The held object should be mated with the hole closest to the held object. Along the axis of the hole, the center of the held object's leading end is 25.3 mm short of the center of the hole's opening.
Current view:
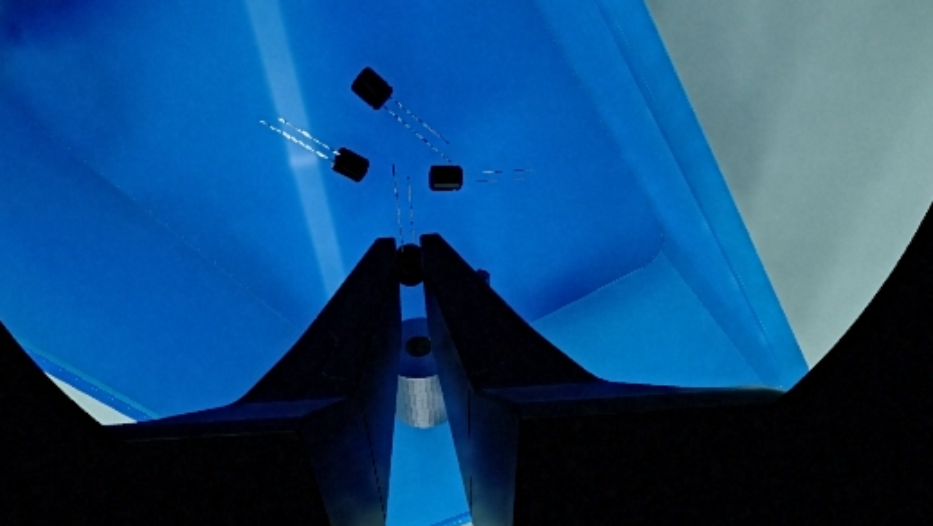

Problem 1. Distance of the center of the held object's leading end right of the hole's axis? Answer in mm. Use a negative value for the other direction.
0.1

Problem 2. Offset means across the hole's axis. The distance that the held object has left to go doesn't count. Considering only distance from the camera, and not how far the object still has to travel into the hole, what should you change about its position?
Move it farther from the camera

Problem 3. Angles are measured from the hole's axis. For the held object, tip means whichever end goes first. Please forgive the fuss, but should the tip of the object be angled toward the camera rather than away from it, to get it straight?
No

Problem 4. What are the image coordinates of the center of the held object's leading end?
(411, 278)

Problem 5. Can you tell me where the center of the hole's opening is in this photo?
(418, 346)

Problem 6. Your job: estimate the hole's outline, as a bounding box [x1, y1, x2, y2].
[404, 336, 432, 357]

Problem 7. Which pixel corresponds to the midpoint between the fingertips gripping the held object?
(405, 256)

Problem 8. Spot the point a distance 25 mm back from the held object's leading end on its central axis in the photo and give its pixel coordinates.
(402, 181)

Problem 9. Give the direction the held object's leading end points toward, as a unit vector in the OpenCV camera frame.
[0.12, 0.79, 0.60]

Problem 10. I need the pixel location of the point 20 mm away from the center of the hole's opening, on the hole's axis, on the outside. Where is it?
(412, 289)

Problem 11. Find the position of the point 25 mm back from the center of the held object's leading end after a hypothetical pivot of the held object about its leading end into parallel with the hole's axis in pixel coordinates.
(401, 184)

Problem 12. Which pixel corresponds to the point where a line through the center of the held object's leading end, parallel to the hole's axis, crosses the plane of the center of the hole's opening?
(419, 352)
